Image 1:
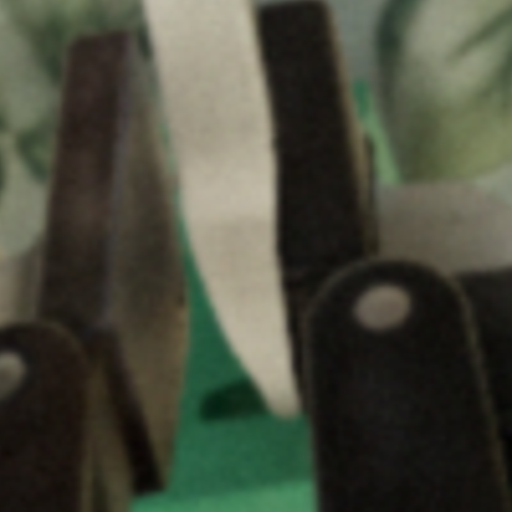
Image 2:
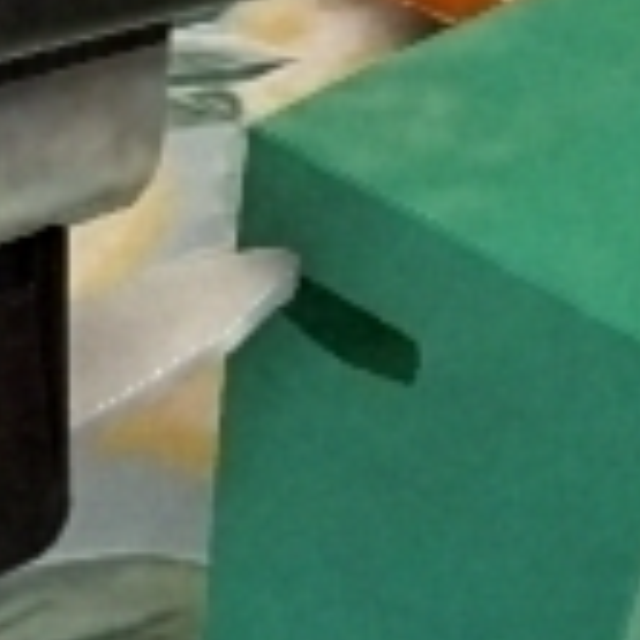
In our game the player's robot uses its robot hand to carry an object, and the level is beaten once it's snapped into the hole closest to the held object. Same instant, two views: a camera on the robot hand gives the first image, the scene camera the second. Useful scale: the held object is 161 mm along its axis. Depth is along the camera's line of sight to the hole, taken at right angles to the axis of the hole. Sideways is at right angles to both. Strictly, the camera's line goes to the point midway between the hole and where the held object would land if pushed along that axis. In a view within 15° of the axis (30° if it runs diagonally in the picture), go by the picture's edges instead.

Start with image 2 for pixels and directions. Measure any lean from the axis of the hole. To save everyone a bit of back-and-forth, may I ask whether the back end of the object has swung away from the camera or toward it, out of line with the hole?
Away

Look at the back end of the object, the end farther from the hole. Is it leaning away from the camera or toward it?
Away

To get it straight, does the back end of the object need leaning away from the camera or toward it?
Toward the camera

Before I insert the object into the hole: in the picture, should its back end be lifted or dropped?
Dropped

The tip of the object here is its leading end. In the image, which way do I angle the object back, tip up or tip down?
Tip up

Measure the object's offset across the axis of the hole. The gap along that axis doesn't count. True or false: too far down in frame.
False
